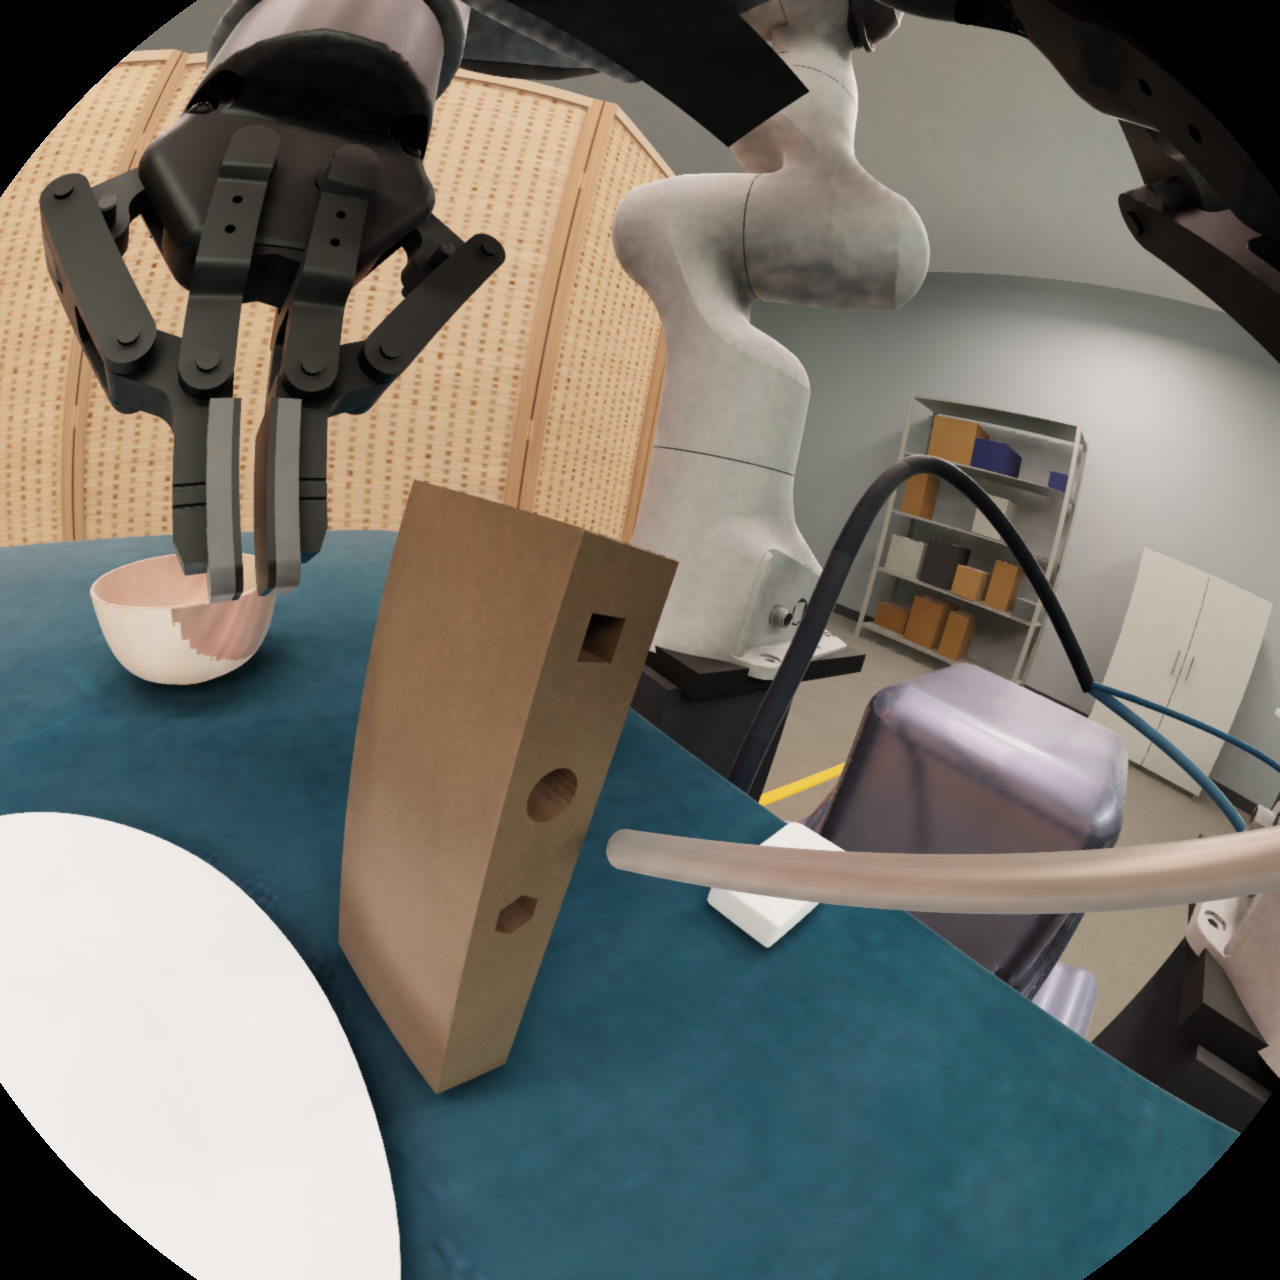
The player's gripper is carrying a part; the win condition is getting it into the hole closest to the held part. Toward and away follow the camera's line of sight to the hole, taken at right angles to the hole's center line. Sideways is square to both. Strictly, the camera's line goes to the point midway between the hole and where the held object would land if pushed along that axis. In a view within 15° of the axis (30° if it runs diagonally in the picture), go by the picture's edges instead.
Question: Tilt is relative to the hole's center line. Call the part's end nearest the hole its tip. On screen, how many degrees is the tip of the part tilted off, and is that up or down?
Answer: 19°, down

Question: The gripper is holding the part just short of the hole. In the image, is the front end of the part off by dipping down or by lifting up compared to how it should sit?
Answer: down

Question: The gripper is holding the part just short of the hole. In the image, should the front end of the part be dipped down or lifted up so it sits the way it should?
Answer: up

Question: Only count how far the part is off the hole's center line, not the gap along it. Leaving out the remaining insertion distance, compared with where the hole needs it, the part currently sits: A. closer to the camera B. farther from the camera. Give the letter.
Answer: B

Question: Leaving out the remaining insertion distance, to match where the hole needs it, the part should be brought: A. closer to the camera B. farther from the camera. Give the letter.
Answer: A

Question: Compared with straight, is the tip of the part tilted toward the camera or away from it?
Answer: The tip is tilted 22° away from the camera.

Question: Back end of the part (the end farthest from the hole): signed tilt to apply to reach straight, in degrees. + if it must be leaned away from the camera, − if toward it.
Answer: 22°
